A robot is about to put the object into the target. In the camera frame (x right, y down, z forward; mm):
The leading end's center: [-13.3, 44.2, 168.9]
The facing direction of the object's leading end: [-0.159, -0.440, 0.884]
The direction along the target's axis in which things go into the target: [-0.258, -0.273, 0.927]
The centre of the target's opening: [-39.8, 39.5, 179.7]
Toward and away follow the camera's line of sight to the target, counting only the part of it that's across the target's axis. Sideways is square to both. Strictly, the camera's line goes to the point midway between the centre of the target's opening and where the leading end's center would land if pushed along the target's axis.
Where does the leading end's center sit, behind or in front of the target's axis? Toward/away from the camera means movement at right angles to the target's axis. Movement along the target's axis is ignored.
behind
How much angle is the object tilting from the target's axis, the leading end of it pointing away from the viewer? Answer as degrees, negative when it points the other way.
-9
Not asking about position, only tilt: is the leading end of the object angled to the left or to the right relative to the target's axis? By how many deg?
right, 7°
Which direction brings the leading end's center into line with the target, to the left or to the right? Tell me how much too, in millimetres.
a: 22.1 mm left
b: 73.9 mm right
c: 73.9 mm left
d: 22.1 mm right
a
